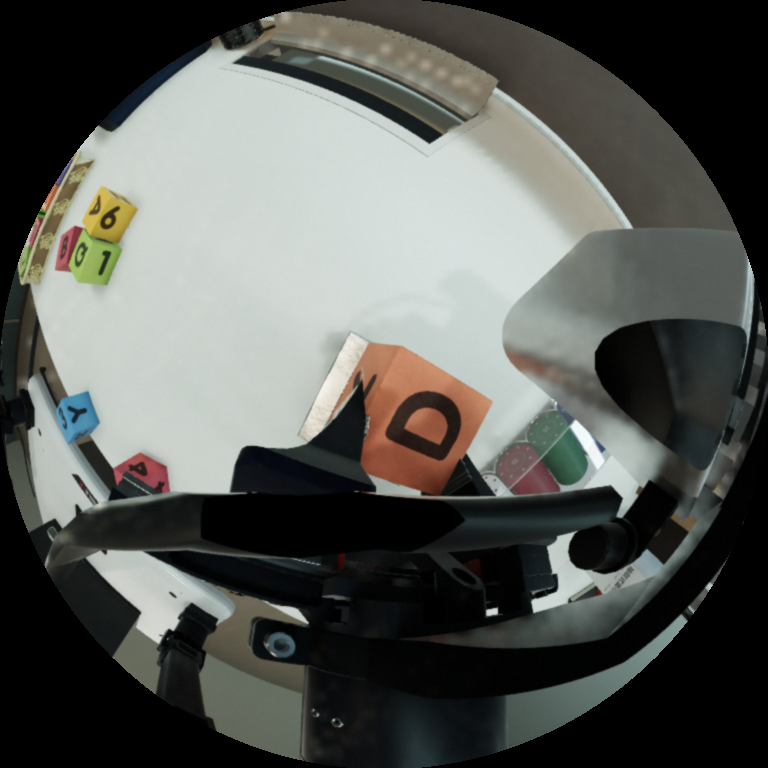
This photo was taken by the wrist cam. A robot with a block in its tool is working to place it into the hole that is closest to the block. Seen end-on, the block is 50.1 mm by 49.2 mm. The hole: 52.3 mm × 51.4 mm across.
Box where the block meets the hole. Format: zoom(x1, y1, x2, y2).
zoom(230, 250, 490, 510)
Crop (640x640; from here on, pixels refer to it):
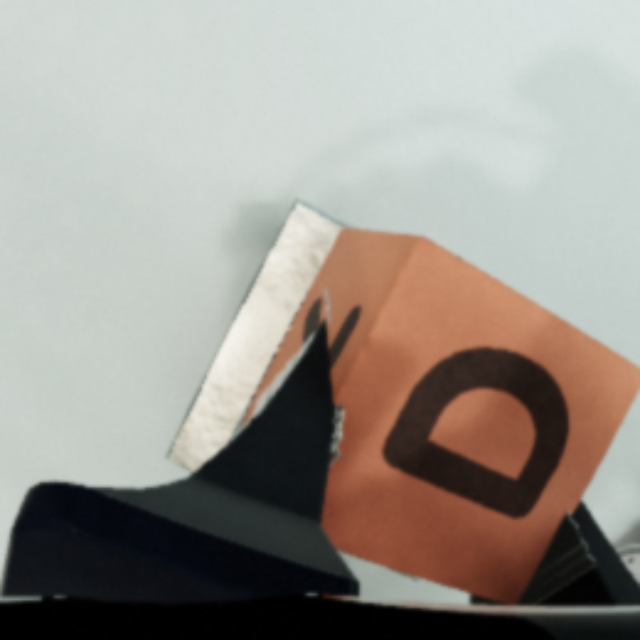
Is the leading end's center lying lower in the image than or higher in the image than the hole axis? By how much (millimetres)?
Higher, 17.0 mm
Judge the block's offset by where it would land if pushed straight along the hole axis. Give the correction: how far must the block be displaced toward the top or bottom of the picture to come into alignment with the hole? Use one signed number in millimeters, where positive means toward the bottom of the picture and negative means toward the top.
+17.0 mm
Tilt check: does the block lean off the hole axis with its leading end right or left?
Left
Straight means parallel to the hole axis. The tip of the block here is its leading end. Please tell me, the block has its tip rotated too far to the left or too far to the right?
Too far to the left.
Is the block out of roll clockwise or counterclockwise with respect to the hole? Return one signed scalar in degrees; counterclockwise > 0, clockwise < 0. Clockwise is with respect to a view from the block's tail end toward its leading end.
0
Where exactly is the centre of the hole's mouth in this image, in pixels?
(352, 413)
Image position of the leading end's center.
(385, 372)
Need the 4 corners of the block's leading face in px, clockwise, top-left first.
(341, 226), (517, 325), (424, 499), (240, 423)
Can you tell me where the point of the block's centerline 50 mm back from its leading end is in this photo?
(475, 445)
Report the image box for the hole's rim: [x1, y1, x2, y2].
[225, 283, 483, 528]
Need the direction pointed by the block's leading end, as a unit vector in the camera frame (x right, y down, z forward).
[-0.28, -0.17, 0.94]
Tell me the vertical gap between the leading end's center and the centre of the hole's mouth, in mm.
22.6 mm
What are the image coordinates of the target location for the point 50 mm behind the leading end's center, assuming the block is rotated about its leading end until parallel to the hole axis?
(398, 449)
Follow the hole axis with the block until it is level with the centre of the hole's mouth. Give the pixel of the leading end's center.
(382, 352)
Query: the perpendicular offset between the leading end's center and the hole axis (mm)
18.8 mm
